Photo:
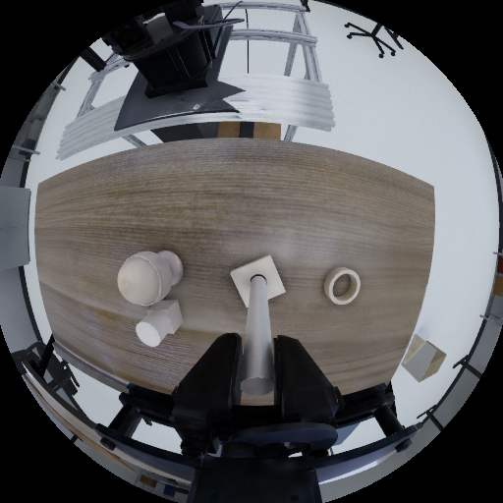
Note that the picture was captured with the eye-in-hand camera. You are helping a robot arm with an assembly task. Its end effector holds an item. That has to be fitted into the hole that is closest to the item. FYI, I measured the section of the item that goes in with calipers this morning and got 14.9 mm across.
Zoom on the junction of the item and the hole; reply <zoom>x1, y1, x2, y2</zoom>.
<zoom>230, 240, 330, 340</zoom>
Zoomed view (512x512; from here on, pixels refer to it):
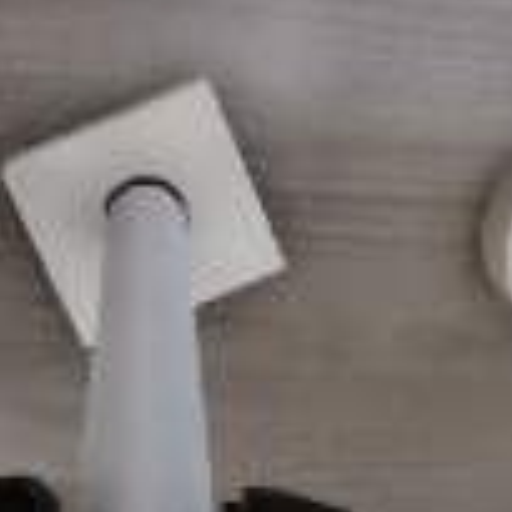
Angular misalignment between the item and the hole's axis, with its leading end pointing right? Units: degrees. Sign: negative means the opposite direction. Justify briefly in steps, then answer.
Leading end at [145, 221]
50 mm back along its center line: [149, 350]
If it were straight, that would be at [153, 323]
The difference has a component of 5.7 px left
At about 7.11 px/mm, that's 5.7 / 7.11 = 0.8 mm
Its rear end leans asin(0.8 / 50) = 1° that way, so its leading end points right
Final answer: +1
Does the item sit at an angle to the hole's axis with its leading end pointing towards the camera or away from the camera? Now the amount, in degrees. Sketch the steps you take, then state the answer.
Leading end at [145, 221]
50 mm back along its center line: [149, 350]
If it were straight, that would be at [153, 323]
The difference has a component of 28.2 px away from the camera
At about 6.4 px/mm, that's 28.2 / 6.4 = 4.4 mm
Its rear end leans asin(4.4 / 50) = 5° that way, so its leading end points towards the camera
Final answer: 5° towards
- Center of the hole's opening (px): [144, 218]
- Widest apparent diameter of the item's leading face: 77 px
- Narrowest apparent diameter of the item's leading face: 71 px
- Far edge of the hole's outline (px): [147, 258]
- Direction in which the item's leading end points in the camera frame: [0.02, -0.21, 0.98]
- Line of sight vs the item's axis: 22°
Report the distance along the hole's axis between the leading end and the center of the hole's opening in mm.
Can't tell exactly from this far: roughly 5 to 24 mm. A closer look would help.
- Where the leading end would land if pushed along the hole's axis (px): [144, 208]
